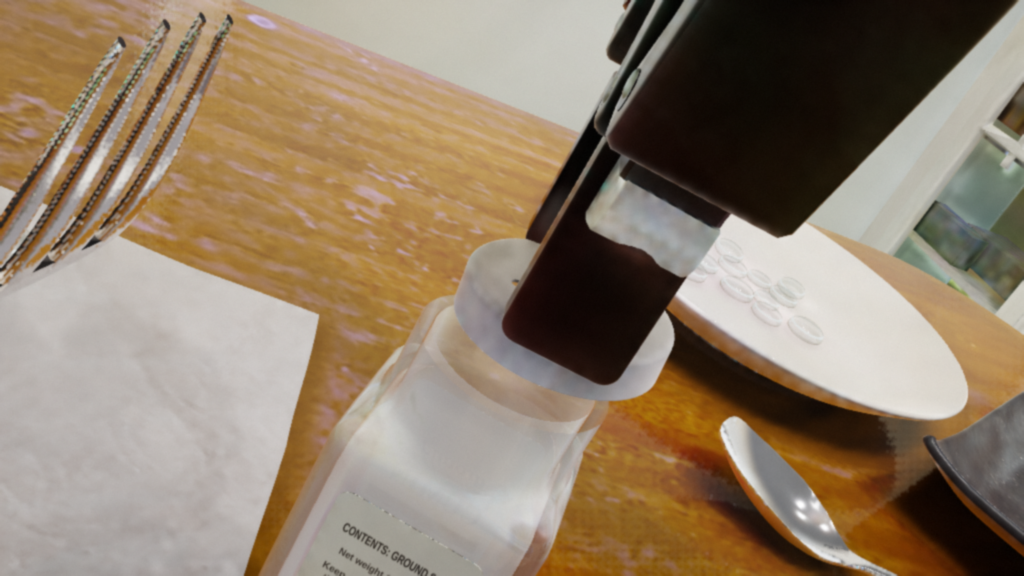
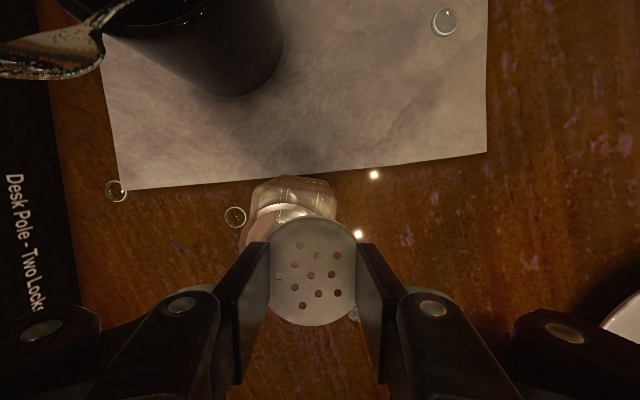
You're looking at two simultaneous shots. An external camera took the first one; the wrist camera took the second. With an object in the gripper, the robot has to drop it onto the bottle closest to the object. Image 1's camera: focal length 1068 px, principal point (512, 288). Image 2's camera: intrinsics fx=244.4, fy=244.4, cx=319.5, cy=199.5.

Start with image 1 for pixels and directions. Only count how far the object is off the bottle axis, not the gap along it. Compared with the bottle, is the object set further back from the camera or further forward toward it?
Further back

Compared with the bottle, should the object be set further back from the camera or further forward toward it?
Further forward

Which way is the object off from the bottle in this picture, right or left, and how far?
Right, 4 mm

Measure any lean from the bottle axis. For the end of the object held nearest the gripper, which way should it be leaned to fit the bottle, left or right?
right
